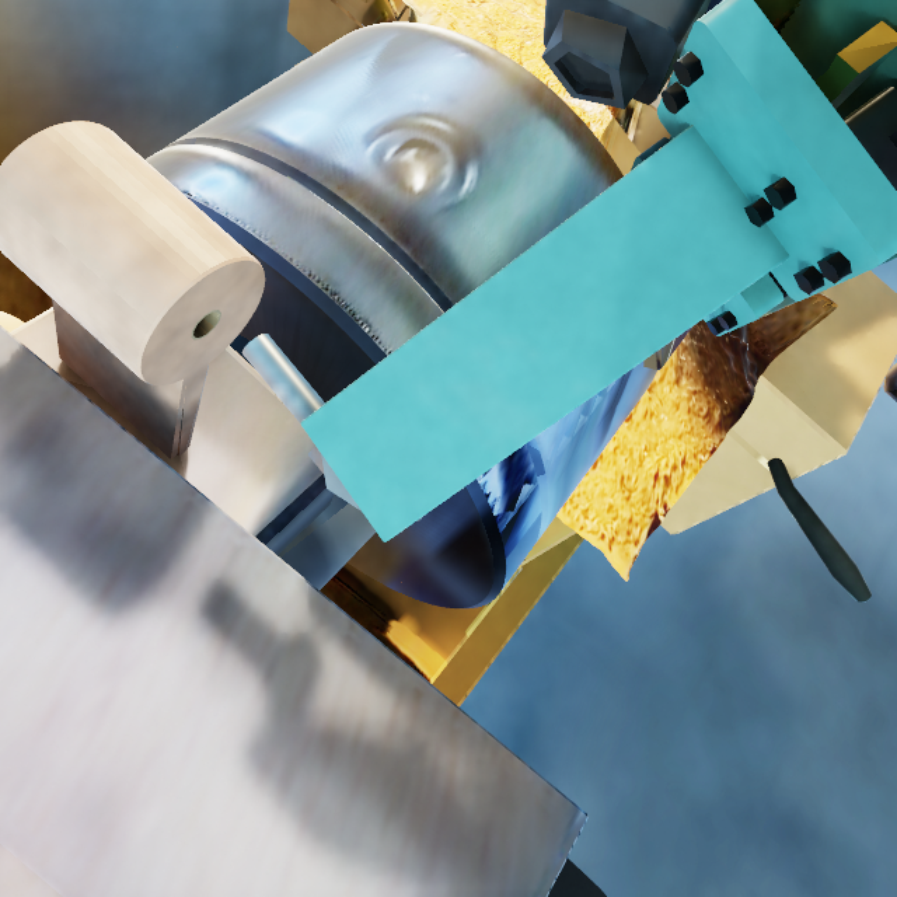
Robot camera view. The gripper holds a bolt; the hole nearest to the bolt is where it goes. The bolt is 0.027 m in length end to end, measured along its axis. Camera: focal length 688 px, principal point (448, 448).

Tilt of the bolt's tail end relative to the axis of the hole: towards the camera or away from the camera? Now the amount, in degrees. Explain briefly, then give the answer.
Leading end at (255, 344)
10 mm back along its center line: (290, 386)
If it were straight, that would be at (295, 380)
The difference has a component of 0.5 px away from the camera
At about 1.49 px/mm, that's 0.5 / 1.49 = 0.3 mm
Its tail end leans asin(0.3 / 10) = 2° that way, so its leading end points towards the camera
Final answer: Away, 2 deg
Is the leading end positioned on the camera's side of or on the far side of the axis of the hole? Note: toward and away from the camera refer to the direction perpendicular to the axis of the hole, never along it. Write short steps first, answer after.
Leading end at (255, 344), hole at (206, 325)
Gap along the axis ≈ 12.2 mm
Pushed straight in, it lands at (206, 300)
Its miss has a component of 17.2 px towards the camera
Scale that way ≈ 2.29 px/mm
Offset = 17.2 / 2.29 = 7.5 mm
Final answer: Camera's side
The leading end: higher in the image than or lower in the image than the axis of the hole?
Higher
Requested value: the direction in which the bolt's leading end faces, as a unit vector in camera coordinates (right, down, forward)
[-0.64, -0.77, 0.02]
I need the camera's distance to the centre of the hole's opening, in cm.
14.4 cm
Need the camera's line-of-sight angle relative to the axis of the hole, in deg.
67 deg
